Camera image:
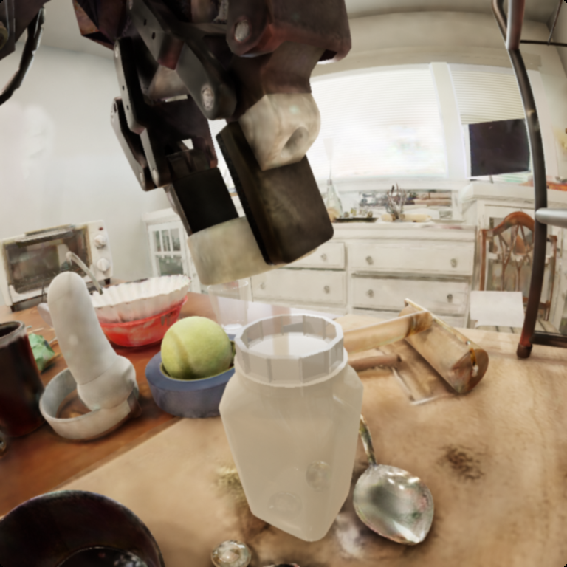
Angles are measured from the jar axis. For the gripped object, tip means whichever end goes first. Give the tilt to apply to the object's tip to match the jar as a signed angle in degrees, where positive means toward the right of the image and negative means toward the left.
-12°
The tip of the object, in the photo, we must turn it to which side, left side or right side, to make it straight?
left
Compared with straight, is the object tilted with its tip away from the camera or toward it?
It's tilted with its tip toward the camera.
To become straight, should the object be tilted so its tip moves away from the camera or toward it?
It should be tilted so its tip moves away from the camera.
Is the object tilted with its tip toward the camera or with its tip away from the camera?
It's tilted 3° with its tip toward the camera.
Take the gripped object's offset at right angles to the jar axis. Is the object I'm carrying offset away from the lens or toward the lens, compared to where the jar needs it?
It's offset away from the lens.
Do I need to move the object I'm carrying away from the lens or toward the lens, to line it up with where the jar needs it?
I need to move it toward the lens.
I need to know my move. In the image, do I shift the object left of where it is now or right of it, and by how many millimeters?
Right of it, 7.7 mm
